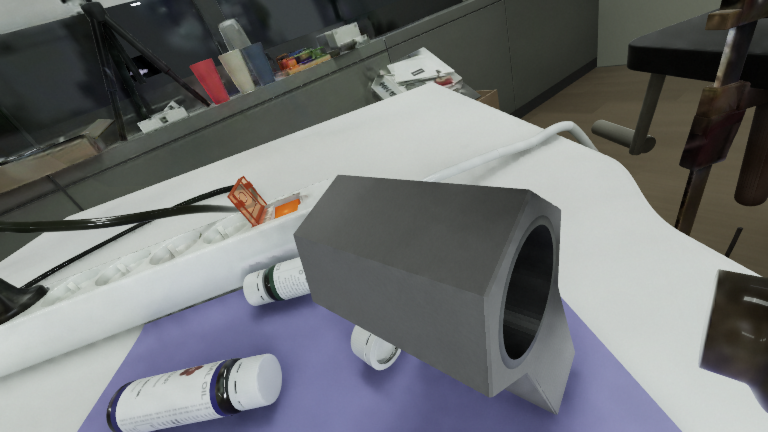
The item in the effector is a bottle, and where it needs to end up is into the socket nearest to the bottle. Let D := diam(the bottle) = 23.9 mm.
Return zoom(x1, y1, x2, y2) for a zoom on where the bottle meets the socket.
zoom(418, 82, 768, 432)
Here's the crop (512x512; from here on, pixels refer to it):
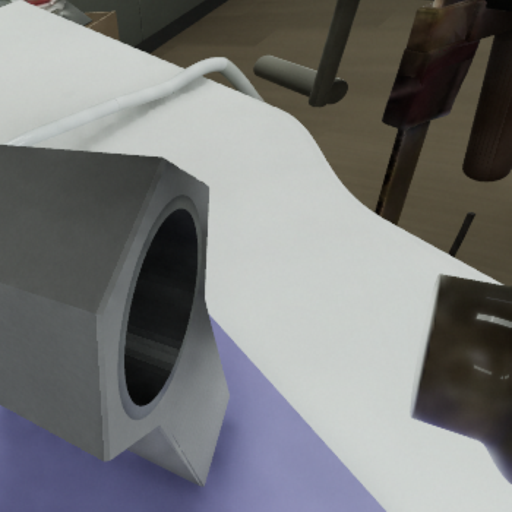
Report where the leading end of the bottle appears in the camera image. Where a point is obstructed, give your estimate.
(425,345)
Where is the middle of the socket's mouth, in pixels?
(166,306)
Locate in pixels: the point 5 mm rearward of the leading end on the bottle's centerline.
(494,362)
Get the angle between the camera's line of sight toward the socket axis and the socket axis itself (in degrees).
75 degrees
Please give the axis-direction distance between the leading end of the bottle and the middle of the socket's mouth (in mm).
26.3 mm
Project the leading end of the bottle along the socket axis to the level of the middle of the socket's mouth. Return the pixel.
(173,282)
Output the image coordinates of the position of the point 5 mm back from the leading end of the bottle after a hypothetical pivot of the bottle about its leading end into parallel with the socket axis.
(493,362)
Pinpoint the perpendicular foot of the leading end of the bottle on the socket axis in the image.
(420,378)
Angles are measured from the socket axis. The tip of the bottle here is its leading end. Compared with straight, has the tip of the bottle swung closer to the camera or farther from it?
farther
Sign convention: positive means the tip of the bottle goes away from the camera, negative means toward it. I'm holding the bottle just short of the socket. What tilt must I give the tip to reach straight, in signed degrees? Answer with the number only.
-2
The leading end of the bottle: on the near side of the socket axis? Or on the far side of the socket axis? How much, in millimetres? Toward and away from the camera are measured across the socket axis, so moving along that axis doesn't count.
Far side, 0.8 mm
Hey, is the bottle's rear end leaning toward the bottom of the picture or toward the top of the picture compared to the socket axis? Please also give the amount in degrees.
Down, 1 degree
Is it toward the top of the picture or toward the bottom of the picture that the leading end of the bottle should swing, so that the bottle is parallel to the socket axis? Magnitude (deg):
Down, 1 degree
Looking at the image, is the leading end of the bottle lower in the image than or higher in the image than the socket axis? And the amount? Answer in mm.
Higher, 3.6 mm
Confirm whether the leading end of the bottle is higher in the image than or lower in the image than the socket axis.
Higher
